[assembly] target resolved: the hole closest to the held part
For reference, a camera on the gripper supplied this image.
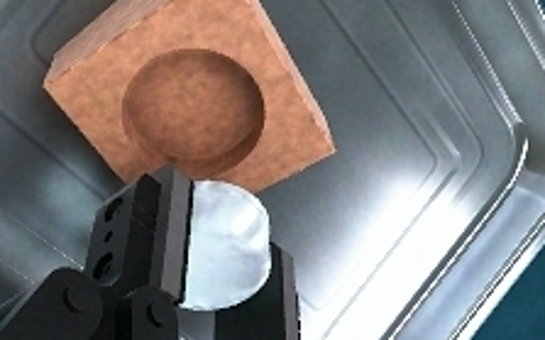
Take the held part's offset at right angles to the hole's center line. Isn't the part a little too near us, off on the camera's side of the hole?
No

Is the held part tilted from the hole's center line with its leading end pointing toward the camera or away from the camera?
toward

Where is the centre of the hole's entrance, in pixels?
(192,117)

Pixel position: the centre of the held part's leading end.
(206,225)

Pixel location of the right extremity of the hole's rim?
(265,117)

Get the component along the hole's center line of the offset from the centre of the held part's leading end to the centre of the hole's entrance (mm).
14.9

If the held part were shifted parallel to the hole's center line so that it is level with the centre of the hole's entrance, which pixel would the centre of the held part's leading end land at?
(205,193)
